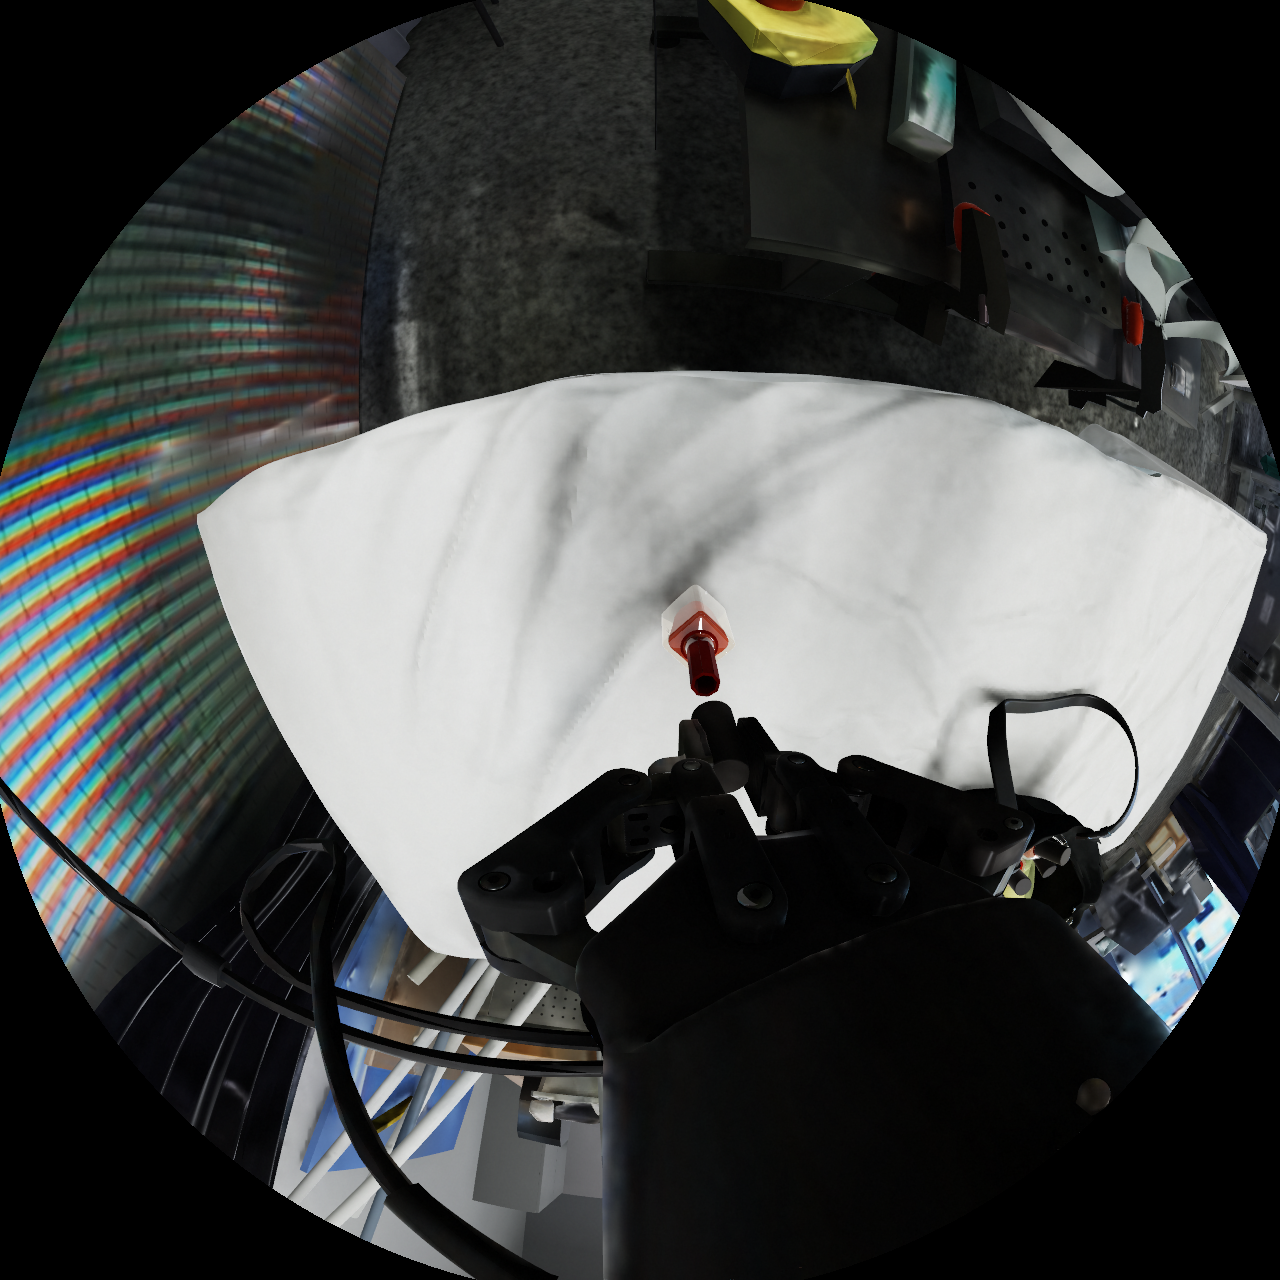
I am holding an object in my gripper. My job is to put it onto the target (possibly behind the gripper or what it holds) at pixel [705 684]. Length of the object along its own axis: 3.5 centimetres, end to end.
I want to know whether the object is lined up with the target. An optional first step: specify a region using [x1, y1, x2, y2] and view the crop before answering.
[630, 640, 810, 820]
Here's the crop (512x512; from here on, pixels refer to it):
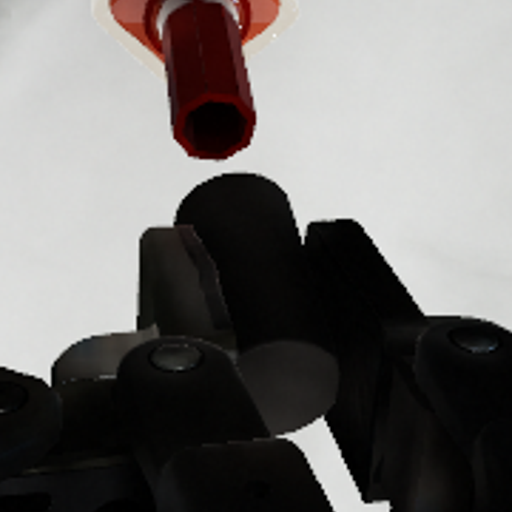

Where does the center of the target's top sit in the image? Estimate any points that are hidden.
[214, 127]

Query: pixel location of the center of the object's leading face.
[232, 219]

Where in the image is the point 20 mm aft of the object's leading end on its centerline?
[255, 312]

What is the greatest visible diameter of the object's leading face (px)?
119

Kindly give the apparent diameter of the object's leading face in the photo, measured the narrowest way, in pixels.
93

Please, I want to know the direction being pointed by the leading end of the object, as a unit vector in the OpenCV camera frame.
[-0.02, -0.46, 0.89]

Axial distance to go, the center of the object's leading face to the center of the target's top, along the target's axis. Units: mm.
15.2 mm

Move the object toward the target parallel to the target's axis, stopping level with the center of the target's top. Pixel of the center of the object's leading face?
[222, 155]

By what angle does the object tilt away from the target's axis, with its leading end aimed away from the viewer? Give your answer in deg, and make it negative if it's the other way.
1

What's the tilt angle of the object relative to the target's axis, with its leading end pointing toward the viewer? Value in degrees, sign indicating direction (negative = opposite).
-1

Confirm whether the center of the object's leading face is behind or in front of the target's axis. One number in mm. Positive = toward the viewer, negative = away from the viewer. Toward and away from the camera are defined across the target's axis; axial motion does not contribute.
-5.4

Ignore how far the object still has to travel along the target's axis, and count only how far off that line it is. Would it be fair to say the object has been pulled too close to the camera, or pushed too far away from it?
pushed

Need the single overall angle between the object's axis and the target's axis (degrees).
4
